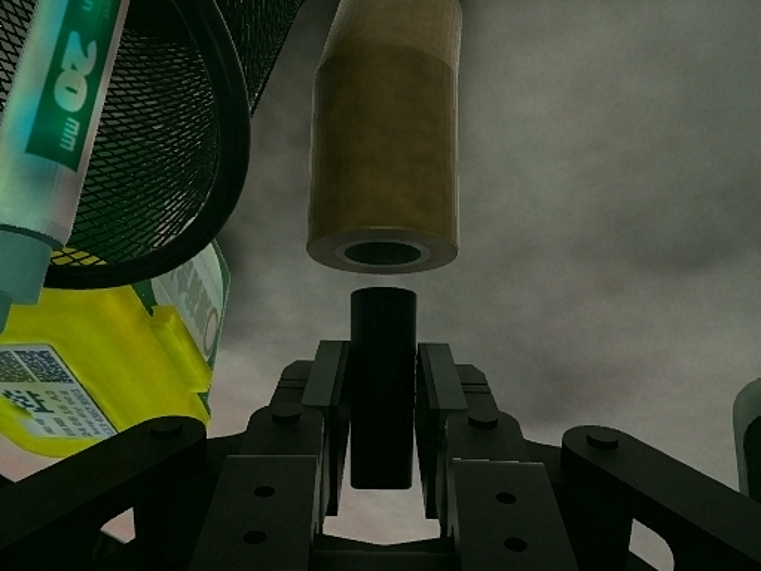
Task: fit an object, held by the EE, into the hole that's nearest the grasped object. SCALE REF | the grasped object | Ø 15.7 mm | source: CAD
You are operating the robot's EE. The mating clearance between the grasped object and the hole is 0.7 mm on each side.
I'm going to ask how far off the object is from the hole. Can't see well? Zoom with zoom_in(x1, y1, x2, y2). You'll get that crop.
zoom_in(250, 131, 690, 571)
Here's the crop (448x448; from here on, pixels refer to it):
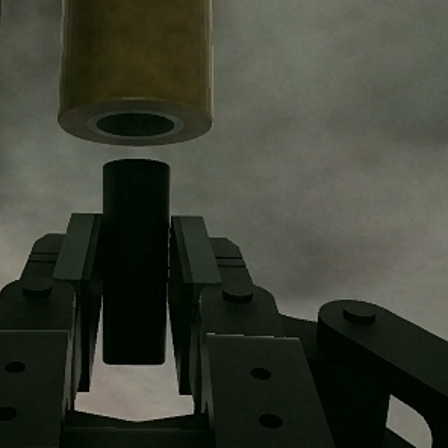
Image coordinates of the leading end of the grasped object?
[136, 167]
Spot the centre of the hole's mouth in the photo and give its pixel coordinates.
[135, 125]
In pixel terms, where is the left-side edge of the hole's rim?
[96, 124]
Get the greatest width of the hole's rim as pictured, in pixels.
79 px
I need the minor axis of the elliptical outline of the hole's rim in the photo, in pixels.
24 px
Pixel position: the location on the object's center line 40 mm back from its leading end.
[134, 347]
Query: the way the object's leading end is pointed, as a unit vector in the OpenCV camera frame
[0.02, -0.97, 0.26]
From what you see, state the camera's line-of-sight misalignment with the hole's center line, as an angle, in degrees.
72.5 deg
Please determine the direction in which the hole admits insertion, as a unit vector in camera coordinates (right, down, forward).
[0.01, -0.97, 0.26]
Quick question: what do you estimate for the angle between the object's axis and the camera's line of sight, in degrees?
75.9 deg
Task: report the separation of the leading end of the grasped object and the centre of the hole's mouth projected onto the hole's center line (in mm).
7.0 mm
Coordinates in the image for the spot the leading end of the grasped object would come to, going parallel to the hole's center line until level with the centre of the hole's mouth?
[137, 138]
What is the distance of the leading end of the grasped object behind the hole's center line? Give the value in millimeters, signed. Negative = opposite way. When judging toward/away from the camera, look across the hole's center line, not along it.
9.7
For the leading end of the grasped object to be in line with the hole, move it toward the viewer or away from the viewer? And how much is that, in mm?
Toward, 9.7 mm
